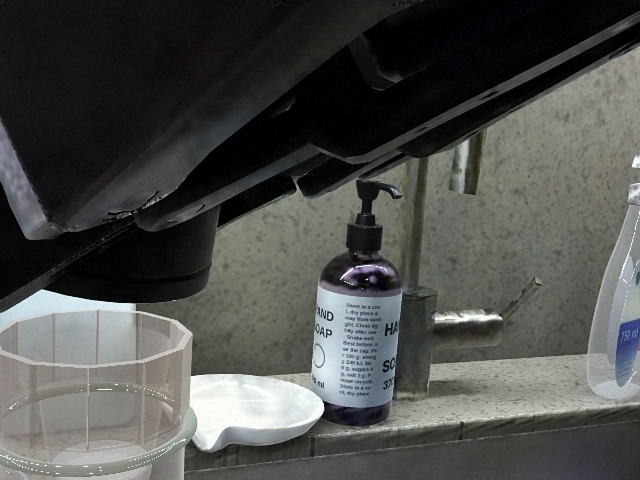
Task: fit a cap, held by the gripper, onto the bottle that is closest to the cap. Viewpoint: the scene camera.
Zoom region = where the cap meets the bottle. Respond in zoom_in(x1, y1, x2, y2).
zoom_in(0, 110, 300, 410)
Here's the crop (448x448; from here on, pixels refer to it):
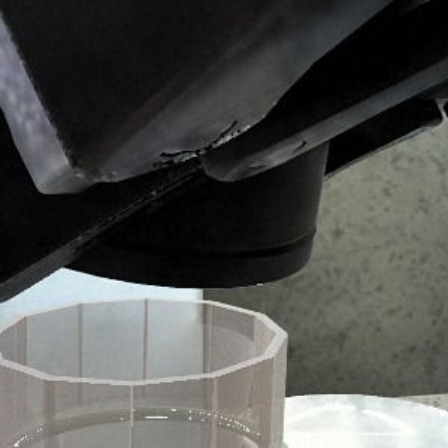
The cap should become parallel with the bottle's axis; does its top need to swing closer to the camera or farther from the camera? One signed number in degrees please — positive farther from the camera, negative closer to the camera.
+8
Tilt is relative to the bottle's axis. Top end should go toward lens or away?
away
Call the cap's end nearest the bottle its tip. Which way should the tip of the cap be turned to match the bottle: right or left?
Right
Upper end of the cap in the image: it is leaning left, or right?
right
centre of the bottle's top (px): (140, 335)
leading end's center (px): (144, 221)
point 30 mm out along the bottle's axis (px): (145, 91)
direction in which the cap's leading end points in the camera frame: [-0.25, 0.94, 0.24]
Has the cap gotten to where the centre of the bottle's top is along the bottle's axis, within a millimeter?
no
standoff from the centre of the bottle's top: 14 mm
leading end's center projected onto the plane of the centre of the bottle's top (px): (141, 333)
